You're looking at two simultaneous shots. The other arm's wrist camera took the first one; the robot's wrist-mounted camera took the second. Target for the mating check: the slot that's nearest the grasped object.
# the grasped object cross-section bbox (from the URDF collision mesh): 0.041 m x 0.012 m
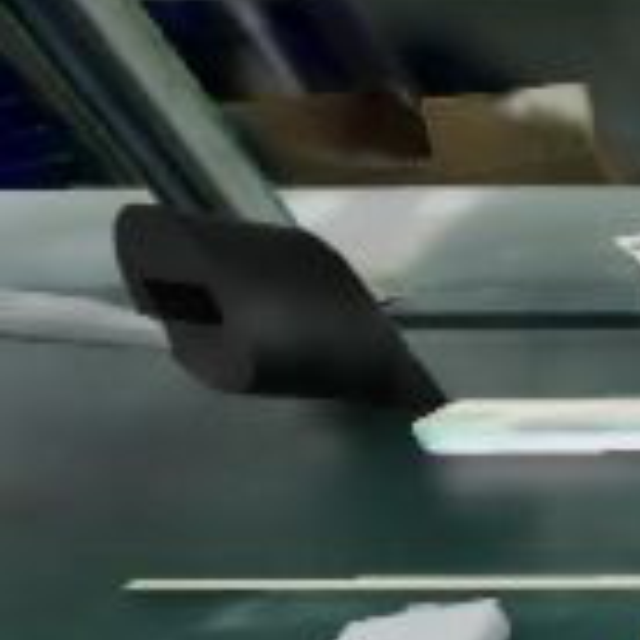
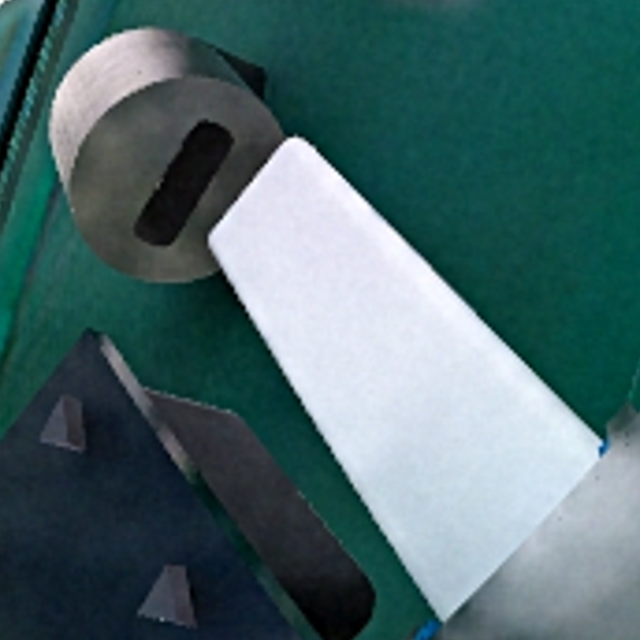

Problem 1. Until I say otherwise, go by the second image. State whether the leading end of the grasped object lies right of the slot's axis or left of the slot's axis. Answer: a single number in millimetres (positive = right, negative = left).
16.9

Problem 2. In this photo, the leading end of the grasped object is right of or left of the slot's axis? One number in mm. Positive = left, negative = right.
-16.9

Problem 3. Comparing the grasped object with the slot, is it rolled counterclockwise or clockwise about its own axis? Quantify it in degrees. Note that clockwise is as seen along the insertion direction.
clockwise, 8 degrees

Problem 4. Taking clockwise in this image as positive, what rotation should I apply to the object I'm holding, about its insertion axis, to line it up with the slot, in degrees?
-8°

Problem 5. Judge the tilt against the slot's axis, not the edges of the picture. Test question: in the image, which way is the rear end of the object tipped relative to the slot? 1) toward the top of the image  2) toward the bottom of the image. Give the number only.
1

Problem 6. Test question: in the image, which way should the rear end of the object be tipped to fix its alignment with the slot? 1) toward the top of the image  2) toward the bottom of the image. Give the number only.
2

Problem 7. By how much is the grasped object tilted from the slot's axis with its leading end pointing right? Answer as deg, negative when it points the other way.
0

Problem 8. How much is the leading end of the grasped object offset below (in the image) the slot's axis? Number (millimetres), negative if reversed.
-5.5

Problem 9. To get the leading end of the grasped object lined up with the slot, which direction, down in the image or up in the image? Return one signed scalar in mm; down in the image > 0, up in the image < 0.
5.5
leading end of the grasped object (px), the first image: (130, 326)
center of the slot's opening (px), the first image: (183, 302)
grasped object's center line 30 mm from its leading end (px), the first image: (18, 315)
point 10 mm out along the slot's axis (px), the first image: (150, 299)
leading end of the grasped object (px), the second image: (262, 198)
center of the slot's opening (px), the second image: (183, 185)
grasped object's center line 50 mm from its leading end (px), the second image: (327, 283)
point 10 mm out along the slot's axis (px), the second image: (191, 199)
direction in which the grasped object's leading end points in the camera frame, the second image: [-0.38, -0.35, 0.86]
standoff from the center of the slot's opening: 27.0 mm
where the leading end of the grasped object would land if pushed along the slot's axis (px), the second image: (234, 160)
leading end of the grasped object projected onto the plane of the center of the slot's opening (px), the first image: (219, 334)

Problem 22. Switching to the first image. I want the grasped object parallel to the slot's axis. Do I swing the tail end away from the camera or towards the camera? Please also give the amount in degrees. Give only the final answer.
away, 1 degree
